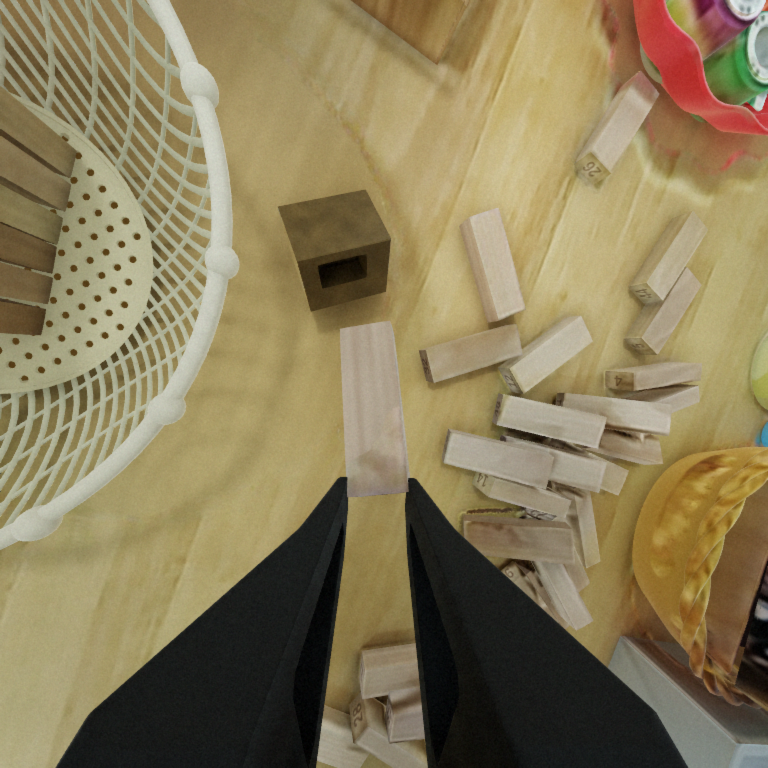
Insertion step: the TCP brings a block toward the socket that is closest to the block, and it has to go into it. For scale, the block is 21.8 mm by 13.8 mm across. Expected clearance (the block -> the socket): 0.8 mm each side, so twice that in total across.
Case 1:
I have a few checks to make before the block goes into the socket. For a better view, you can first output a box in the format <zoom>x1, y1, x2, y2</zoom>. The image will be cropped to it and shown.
<zoom>270, 180, 600, 510</zoom>
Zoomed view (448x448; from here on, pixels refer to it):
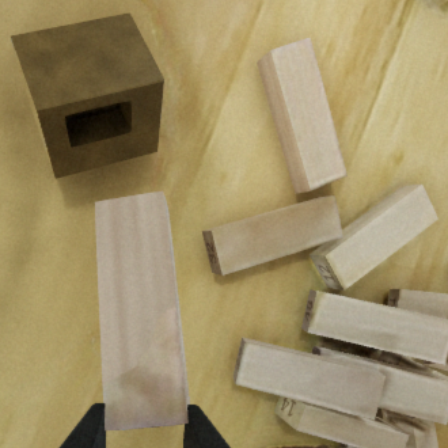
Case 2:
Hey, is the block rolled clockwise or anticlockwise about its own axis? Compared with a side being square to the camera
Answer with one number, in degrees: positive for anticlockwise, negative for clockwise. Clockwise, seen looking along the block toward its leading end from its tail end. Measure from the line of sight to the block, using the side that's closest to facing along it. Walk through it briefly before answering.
Across its leading end, its midline runs from (100, 211) to (166, 200)
Square to the camera, that would run from (99, 208) to (166, 203)
So it's rolled about 10° anticlockwise
=> 10
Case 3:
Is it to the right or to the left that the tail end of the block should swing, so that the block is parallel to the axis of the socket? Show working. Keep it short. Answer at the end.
Leading end at (133, 206)
50 mm back along its center line: (145, 365)
If it were straight, that would be at (194, 352)
The difference has a component of 49.9 px to the left
At about 3.61 px/mm, that's 49.9 / 3.61 = 13.8 mm
Its tail end leans asin(13.8 / 50) = 16° that way, so its leading end points to the right
=> right
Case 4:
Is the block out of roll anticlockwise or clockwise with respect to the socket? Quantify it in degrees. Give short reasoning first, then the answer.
Across its leading end, its midline runs from (100, 211) to (166, 200)
Matched to the socket, that would run from (99, 207) to (166, 204)
So it's rolled about 13° anticlockwise
=> anticlockwise, 13 deg
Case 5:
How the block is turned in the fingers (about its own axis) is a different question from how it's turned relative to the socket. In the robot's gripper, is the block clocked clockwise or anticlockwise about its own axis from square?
anticlockwise
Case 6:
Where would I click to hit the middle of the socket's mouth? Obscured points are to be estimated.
(100, 124)
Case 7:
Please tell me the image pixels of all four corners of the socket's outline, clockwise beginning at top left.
(64, 115), (131, 100), (131, 132), (70, 147)
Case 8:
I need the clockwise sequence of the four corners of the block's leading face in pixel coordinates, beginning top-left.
(94, 201), (163, 189), (169, 210), (106, 220)
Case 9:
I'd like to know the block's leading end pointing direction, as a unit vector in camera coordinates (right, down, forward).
[-0.09, -0.94, 0.32]
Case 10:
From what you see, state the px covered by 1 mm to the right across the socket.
2.9
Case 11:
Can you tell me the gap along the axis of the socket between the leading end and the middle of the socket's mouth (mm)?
35.4 mm
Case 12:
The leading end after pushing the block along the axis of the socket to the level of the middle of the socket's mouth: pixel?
(99, 124)
